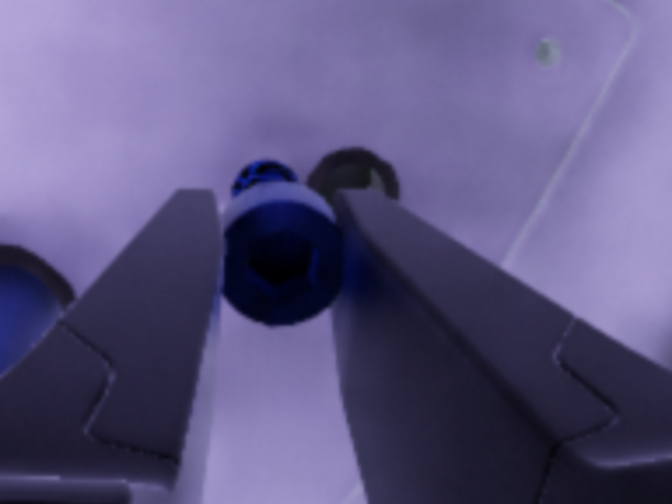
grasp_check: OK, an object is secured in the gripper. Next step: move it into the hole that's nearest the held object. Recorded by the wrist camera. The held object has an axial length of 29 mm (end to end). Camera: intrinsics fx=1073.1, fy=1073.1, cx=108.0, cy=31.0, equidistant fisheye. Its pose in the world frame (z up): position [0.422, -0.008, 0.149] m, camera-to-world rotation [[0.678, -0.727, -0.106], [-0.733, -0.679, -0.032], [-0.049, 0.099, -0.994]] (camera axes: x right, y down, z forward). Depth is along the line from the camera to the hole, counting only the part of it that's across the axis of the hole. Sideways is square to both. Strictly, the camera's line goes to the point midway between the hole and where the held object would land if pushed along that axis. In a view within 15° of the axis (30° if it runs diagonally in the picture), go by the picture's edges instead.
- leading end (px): (266, 191)
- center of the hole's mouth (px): (352, 196)
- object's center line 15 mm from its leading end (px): (271, 226)
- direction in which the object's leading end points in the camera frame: [0.10, -0.10, 0.99]
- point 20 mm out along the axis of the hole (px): (382, 241)
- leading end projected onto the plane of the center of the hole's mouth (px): (260, 176)
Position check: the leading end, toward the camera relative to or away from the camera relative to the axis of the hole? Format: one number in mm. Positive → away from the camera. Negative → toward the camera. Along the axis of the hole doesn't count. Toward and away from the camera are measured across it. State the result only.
-8
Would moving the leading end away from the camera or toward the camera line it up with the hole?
away
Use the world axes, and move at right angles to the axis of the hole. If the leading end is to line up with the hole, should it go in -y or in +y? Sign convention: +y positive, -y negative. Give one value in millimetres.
-11
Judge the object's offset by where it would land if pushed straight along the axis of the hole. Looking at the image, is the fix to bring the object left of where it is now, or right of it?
The fix is to bring it right.
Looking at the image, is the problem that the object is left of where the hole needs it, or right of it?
It's left of it.
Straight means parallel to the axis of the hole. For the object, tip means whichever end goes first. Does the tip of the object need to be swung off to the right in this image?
No.
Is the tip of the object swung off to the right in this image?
Yes.
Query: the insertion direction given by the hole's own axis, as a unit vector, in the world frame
[0.00, 0.00, -1.00]
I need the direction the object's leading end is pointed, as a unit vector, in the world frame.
[0.04, -0.04, -1.00]
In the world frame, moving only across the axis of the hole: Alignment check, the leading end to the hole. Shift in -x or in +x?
+x
